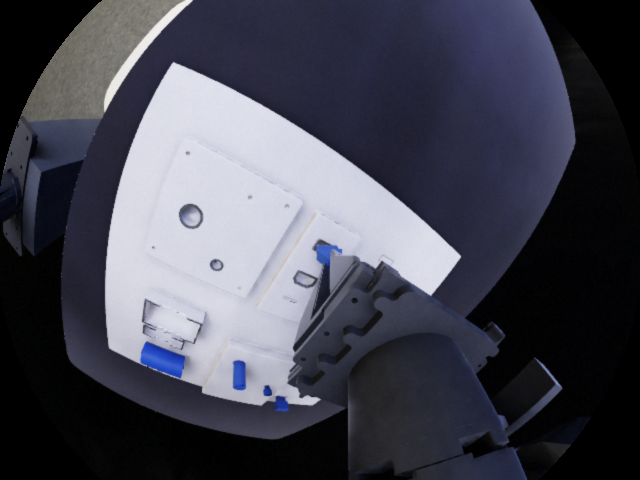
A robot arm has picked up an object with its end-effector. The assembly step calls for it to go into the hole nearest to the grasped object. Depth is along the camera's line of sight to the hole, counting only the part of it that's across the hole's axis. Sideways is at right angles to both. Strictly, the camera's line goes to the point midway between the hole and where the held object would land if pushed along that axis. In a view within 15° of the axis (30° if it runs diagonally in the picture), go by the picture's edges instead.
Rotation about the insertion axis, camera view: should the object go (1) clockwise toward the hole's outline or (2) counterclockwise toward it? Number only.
1

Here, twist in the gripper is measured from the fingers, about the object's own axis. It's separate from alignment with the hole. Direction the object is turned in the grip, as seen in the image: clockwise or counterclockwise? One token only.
counterclockwise

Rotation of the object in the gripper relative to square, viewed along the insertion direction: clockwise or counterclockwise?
Counterclockwise

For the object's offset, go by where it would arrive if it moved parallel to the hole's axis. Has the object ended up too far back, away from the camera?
No

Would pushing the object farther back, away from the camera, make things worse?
No

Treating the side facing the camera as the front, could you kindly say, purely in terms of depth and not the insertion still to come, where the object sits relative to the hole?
In front of it
